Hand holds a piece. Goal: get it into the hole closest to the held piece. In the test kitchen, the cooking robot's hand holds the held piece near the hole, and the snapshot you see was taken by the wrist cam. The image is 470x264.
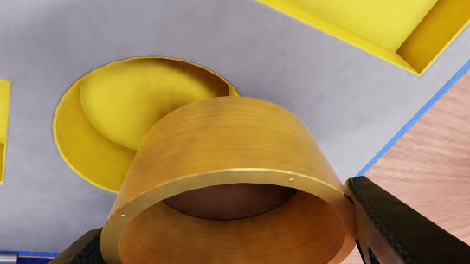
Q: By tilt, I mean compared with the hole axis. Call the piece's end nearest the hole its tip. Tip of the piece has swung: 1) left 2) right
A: 2
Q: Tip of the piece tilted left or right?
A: Right
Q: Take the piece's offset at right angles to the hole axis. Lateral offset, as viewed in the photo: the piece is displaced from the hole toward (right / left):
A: Right
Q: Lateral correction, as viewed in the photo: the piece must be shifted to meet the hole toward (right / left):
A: Left
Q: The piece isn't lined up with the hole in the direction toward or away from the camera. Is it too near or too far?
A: Too near
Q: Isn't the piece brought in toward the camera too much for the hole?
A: Yes
